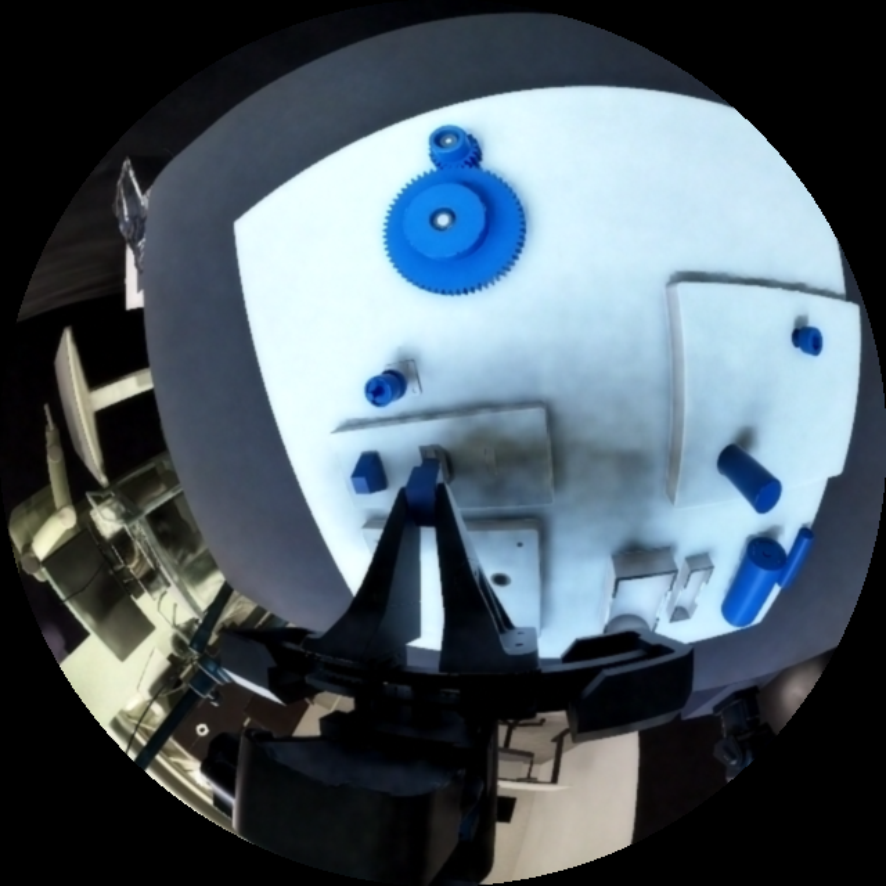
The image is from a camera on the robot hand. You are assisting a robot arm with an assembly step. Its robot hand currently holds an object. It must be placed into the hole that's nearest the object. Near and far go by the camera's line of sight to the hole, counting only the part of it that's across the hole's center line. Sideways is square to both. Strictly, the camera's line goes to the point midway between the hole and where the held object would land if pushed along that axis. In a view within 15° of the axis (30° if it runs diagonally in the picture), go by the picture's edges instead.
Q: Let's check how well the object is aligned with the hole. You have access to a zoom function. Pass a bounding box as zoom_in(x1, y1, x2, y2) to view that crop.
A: zoom_in(360, 410, 500, 550)
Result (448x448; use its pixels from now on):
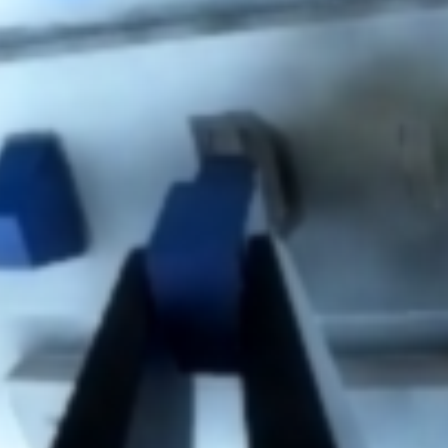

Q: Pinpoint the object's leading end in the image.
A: (237, 200)

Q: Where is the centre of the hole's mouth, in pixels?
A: (249, 181)

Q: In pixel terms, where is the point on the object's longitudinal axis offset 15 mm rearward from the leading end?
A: (219, 261)

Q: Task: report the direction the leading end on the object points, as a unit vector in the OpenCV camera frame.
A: [0.14, -0.48, 0.86]

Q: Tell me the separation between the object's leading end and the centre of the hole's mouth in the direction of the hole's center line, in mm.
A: 6.7

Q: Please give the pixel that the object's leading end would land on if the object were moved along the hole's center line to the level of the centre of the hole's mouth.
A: (250, 180)

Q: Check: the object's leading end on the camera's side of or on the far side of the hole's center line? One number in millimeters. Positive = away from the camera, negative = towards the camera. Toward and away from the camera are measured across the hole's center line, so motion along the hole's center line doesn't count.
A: -0.3

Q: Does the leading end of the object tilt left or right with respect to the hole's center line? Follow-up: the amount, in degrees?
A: 10° left

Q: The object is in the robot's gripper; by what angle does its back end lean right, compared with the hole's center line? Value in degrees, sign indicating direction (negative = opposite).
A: 10

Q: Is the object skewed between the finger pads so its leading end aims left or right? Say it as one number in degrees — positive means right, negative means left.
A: 0
